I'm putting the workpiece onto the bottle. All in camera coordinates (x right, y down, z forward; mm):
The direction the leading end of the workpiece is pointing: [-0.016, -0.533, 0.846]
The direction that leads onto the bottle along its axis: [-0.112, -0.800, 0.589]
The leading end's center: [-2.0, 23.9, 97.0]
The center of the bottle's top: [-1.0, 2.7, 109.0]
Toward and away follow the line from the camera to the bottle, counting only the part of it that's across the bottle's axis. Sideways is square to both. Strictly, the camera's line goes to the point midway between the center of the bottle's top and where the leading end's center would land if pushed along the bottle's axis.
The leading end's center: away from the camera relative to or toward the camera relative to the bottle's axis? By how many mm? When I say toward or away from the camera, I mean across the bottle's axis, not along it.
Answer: Away, 2.8 mm

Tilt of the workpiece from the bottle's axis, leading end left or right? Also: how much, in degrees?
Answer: Right, 4°

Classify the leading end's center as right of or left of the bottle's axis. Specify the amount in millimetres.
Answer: Left, 3.9 mm

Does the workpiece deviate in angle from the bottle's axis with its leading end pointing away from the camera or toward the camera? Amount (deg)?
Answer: Away, 22°
